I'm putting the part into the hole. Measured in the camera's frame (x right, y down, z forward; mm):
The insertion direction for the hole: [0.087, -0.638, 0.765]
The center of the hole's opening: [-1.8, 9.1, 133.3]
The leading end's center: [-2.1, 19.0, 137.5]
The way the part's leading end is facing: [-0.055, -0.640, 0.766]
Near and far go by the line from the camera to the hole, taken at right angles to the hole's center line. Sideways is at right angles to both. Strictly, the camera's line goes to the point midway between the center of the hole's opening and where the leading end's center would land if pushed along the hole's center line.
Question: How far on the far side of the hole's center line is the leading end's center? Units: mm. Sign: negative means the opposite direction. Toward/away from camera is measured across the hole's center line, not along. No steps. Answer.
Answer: 10

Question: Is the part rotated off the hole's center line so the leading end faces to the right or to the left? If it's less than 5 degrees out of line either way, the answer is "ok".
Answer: Left

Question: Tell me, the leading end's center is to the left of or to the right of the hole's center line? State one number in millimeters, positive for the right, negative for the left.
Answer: 1
